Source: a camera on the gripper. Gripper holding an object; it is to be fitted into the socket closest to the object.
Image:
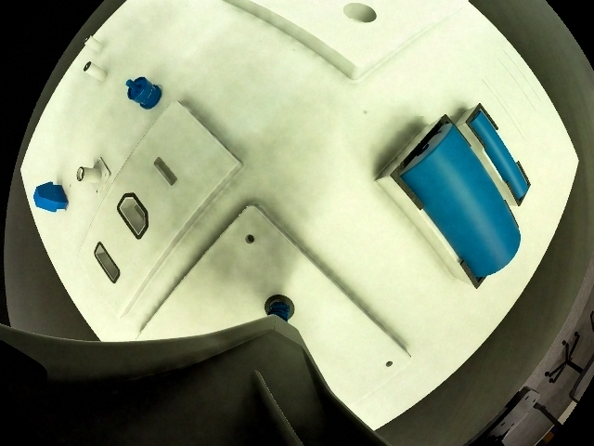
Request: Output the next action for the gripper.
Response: Swing the object's back end 3° toward the camera, pivoting on its leading end. Then slide it straight in.
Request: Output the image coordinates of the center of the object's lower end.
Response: (279,309)
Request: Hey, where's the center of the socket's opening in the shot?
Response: (279,308)
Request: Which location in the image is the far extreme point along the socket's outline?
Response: (277,317)
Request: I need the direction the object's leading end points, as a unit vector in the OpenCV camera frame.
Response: [0.04, -0.13, 0.99]
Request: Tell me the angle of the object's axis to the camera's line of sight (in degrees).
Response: 30
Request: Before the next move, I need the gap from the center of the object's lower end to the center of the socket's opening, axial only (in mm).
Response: 1
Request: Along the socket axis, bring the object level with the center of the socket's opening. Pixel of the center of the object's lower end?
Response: (279,308)
